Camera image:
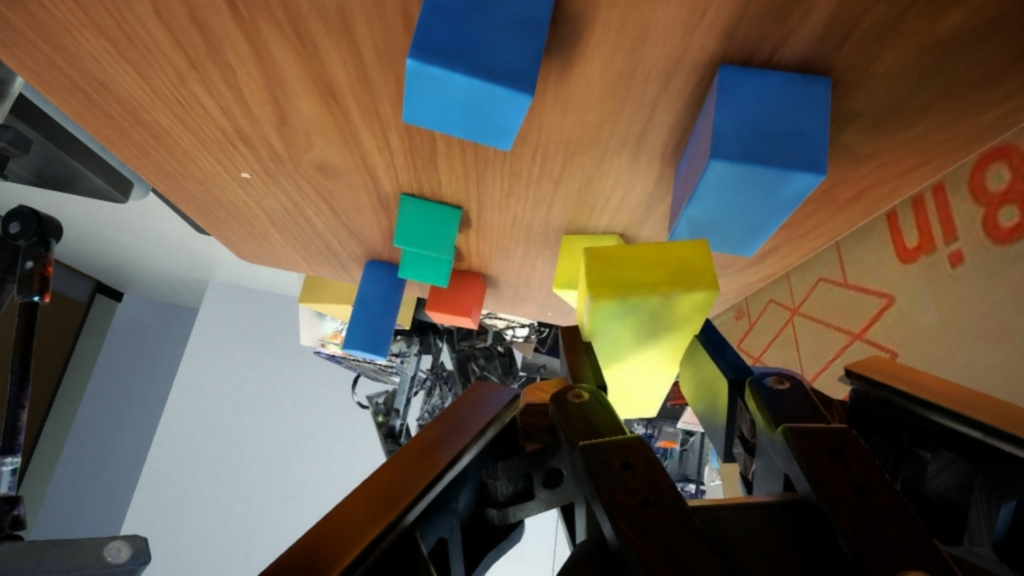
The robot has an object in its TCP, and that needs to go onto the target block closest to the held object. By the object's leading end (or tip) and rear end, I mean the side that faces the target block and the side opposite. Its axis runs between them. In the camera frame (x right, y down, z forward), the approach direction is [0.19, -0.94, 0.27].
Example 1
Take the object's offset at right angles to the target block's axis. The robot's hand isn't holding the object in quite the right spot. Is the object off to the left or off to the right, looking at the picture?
It's off to the left.

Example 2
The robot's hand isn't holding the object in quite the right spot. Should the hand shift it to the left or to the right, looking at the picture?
It should shift it to the right.

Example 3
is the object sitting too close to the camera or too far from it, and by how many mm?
too far from the camera, 5 mm

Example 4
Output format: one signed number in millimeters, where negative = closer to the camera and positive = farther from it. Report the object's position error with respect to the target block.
5

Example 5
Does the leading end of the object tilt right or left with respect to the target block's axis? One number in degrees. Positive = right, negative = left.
-16

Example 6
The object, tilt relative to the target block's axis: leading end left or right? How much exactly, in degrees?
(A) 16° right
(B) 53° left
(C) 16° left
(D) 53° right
C

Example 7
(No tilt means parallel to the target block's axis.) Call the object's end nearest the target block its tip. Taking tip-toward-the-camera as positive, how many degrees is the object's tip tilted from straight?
-11 degrees

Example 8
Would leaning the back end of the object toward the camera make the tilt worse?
Yes
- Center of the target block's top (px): [733, 216]
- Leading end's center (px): [623, 325]
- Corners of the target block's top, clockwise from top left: [708, 159], [830, 177], [751, 259], [664, 244]
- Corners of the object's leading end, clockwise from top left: [581, 245], [708, 236], [649, 377], [568, 383]
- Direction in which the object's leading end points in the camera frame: [-0.06, -0.87, 0.49]
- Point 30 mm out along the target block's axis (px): [723, 315]
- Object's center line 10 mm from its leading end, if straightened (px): [618, 358]
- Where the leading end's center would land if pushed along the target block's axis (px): [639, 215]
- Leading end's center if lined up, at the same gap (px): [721, 334]
